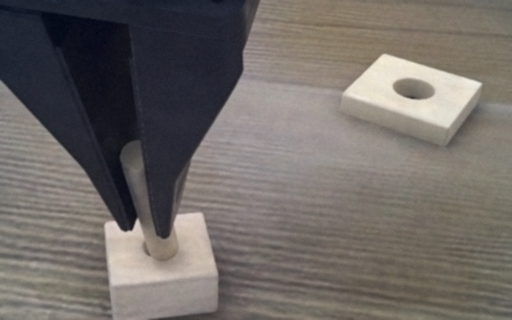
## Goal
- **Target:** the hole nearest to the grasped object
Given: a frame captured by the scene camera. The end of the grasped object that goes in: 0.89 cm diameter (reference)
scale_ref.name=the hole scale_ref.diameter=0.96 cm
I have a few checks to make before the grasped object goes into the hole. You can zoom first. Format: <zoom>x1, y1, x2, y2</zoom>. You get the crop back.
<zoom>90, 200, 190, 300</zoom>
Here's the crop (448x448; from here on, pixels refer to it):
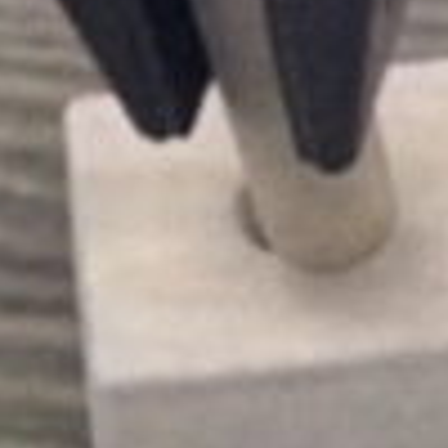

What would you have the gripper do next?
Tilt the grasped object's upper end 7° to the right and 20° further from the camera, pivoting on its bottom. Shift the grasped object 1.2 mm to the left and 4.1 mm further from the camera. Then push it straight in.
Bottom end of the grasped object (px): [331, 216]
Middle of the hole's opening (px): [312, 203]
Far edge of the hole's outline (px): [311, 154]
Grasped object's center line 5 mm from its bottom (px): [321, 179]
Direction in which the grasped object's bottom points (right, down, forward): [0.04, 0.56, 0.83]
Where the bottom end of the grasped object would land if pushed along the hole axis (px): [331, 245]
